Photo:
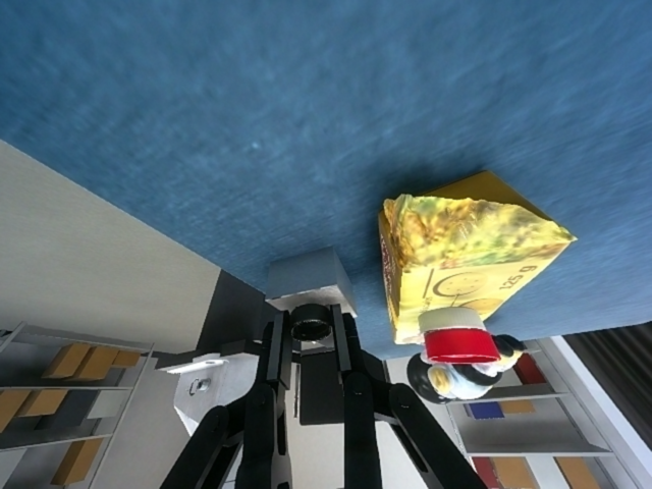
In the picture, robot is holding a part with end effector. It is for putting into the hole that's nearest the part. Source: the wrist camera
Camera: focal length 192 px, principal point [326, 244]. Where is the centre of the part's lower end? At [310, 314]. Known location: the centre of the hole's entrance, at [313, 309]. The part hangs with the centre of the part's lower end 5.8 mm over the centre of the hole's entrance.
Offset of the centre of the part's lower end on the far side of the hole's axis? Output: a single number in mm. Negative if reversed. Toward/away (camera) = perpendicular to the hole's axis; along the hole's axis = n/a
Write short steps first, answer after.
Leading end at [310, 314], hole at [313, 309]
Gap along the axis ≈ 5.8 mm
Pushed straight in, it lands at [310, 305]
Its miss has a component of 4.6 px to the near side
Scale that way ≈ 0.54 px/mm
Offset = 4.6 / 0.54 = 8.5 mm
So: -8.5
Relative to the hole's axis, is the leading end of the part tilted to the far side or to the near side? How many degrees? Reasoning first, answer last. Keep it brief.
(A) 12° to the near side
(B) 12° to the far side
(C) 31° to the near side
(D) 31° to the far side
If it were straight, the part would be seen about 71° from end-on
It's seen about 59° from end-on
Its rear end leans 71 - 59 = 12° to the near side, so its leading end points to the far side
So: B
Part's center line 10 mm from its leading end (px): [311, 328]
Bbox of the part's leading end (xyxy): [290, 302, 330, 324]
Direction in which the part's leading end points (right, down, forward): [-0.08, -0.63, 0.77]
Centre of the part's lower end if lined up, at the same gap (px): [313, 318]
